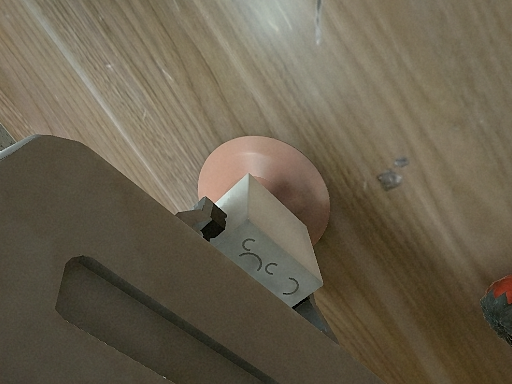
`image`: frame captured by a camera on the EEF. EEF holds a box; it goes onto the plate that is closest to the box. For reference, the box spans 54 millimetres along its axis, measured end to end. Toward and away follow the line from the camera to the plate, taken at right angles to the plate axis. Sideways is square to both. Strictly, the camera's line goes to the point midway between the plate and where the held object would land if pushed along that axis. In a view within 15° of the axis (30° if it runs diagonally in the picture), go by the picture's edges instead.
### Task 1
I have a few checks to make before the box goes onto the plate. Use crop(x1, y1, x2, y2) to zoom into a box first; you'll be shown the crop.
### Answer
crop(120, 120, 330, 330)
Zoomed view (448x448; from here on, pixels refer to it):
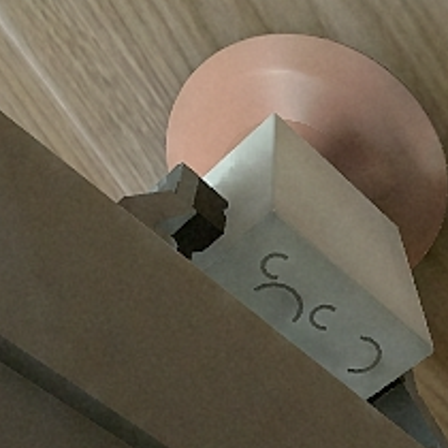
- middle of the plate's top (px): x=289, y=190
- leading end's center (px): x=274, y=226
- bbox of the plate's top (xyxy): [210, 109, 374, 263]
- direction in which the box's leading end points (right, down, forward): [-0.02, -0.43, 0.90]
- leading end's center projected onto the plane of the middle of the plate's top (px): x=297, y=190
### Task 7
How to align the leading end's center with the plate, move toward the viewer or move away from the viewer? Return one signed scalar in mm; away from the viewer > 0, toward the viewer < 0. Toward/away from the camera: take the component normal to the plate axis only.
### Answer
1.7
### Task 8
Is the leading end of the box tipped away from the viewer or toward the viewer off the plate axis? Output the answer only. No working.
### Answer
away
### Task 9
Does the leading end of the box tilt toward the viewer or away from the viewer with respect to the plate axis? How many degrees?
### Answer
away, 10°
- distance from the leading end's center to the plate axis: 2.9 mm
